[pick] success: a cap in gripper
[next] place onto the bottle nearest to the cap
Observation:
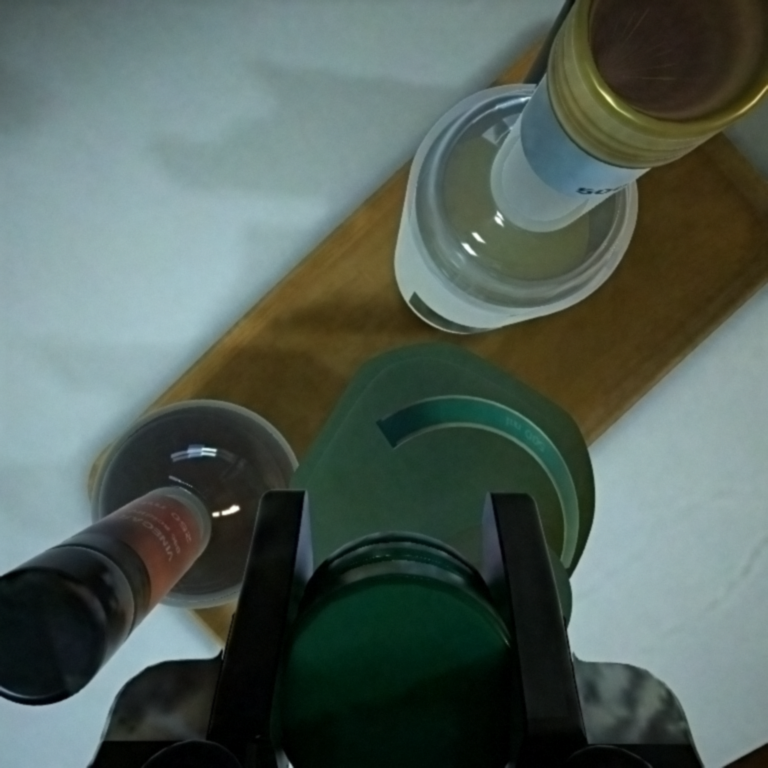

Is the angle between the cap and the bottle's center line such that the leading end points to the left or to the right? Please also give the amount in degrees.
1° right

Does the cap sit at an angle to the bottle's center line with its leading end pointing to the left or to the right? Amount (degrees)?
1° right
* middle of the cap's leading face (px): [396, 628]
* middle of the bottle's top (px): [493, 602]
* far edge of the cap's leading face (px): [422, 723]
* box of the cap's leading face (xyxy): [296, 528, 496, 727]
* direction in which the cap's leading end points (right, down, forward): [0.00, -0.03, 1.00]
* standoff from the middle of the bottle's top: 3 mm
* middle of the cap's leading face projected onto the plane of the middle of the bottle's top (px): [395, 621]
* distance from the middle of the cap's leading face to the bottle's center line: 16 mm
